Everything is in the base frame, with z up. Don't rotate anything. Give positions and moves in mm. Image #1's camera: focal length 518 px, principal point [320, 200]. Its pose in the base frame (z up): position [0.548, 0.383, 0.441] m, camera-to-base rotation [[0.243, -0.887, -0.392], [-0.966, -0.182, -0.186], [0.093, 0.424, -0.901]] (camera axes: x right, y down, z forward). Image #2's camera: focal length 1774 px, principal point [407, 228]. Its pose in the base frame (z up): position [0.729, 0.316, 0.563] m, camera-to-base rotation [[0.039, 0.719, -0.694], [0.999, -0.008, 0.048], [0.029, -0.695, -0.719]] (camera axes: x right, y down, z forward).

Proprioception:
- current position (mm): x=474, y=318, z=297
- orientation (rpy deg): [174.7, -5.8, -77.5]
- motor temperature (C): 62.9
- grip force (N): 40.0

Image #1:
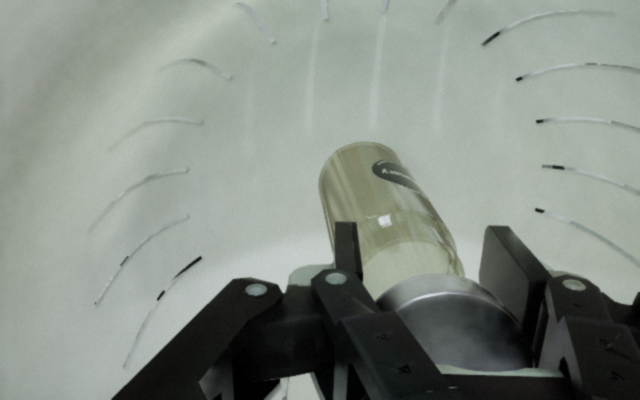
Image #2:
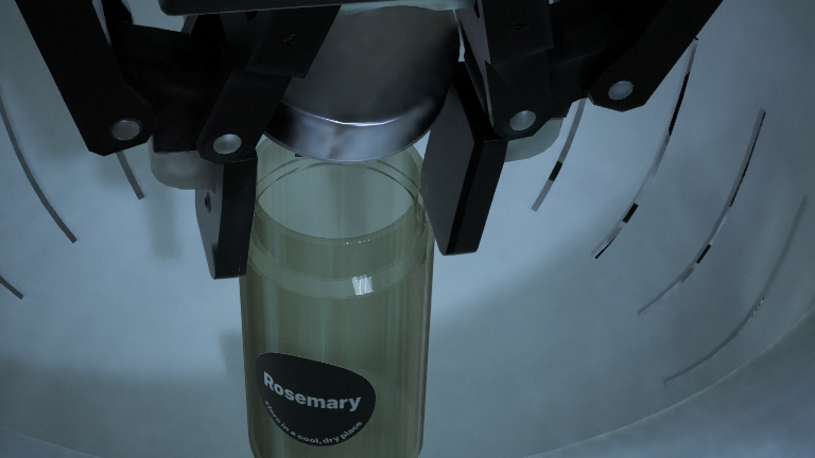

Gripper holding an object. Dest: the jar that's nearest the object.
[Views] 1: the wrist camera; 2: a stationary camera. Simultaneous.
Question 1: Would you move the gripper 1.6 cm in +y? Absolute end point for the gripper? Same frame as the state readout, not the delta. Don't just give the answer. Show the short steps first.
Now at x=474, y=318, z=297
Move by x=0, y=16, z=0
x: 474 + 0 = 474
y: 318 + 16 = 334
z: 297 + 0 = 297
Final answer: x=474, y=334, z=297
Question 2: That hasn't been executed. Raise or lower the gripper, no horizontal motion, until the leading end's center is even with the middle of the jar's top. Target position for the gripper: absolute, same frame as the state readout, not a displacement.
x=474, y=318, z=267
